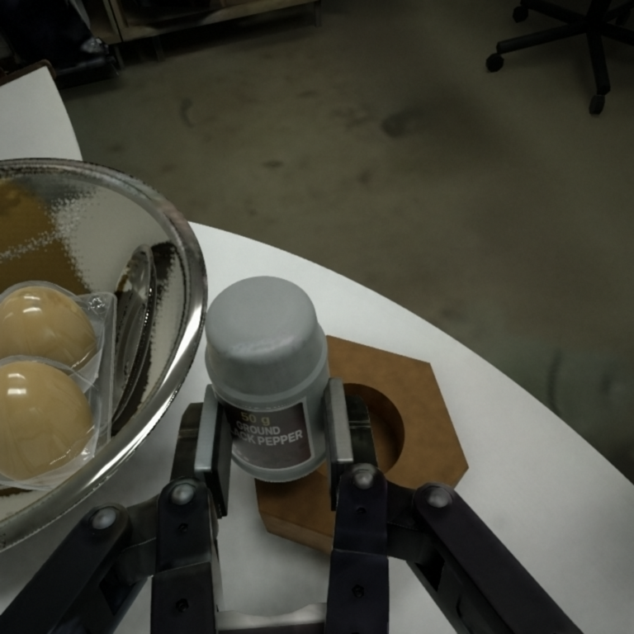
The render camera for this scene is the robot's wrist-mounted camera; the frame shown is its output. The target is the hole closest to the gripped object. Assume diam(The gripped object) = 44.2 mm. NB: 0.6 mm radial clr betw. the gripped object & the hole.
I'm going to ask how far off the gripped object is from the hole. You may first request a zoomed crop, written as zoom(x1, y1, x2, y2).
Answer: zoom(140, 200, 530, 590)
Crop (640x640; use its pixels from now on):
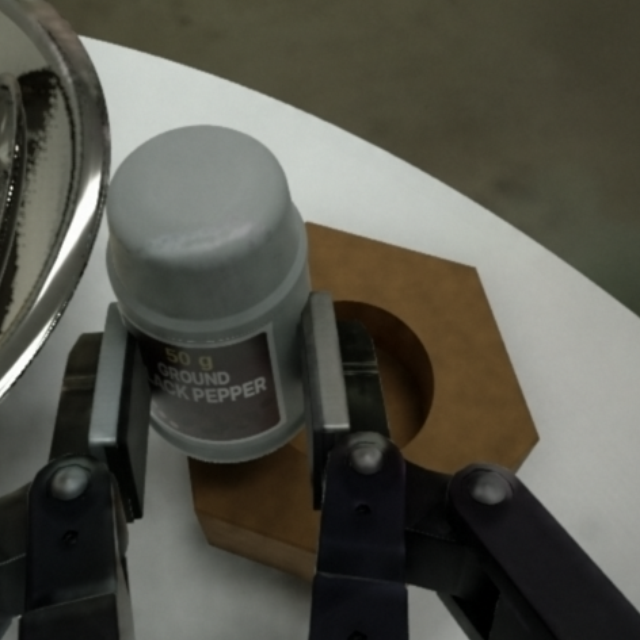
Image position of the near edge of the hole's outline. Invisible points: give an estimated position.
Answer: (353, 465)
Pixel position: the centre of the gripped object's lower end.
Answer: (231, 371)
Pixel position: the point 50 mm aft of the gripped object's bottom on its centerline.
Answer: (208, 248)
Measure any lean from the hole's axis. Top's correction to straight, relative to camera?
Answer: 4.5° toward the camera.
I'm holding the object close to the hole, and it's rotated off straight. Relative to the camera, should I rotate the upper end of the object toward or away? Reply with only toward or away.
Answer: toward
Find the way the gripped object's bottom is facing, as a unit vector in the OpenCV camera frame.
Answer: [0.03, 0.63, 0.78]
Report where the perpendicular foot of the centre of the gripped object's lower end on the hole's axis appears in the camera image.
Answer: (350, 340)
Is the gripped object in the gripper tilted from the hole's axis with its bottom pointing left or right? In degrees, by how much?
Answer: right, 0.6°
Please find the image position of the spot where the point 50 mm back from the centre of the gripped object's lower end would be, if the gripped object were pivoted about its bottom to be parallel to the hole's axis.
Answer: (210, 265)
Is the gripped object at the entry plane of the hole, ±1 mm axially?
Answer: no
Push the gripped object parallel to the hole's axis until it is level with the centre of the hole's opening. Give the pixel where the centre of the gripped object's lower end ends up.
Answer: (237, 407)
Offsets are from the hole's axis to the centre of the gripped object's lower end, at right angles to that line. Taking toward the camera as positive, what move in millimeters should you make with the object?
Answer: -6.9 mm
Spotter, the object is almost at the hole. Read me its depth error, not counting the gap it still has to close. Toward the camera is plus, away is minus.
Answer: +6.9 mm
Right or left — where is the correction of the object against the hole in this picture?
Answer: Right
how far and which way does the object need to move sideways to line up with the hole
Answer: 28.5 mm right
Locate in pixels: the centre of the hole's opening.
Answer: (346, 378)
